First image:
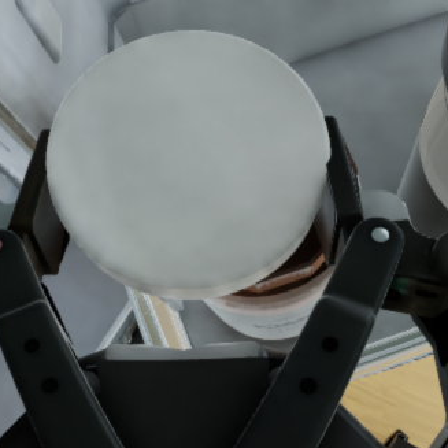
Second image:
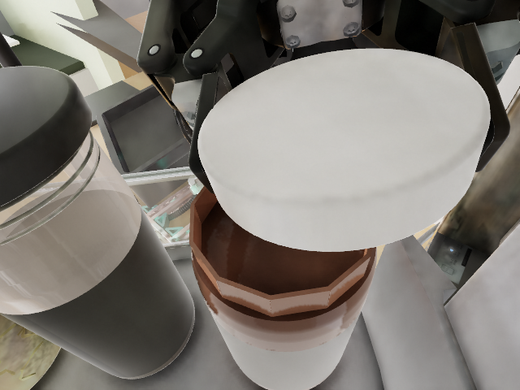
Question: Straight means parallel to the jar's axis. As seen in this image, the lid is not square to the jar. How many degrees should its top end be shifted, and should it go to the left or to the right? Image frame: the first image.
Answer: 8.1 degrees, to the left
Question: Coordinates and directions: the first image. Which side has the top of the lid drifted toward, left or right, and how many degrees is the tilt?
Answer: Right, 8.1°
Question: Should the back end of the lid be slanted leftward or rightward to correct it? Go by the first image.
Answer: It should be slanted leftward.
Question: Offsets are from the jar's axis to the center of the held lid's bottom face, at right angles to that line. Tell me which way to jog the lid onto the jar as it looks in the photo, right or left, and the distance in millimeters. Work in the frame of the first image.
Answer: Right, 16.1 millimeters
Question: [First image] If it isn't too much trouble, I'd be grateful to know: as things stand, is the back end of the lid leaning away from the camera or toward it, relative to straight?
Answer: Toward
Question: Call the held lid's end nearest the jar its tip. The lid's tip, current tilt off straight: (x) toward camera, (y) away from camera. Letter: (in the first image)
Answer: y
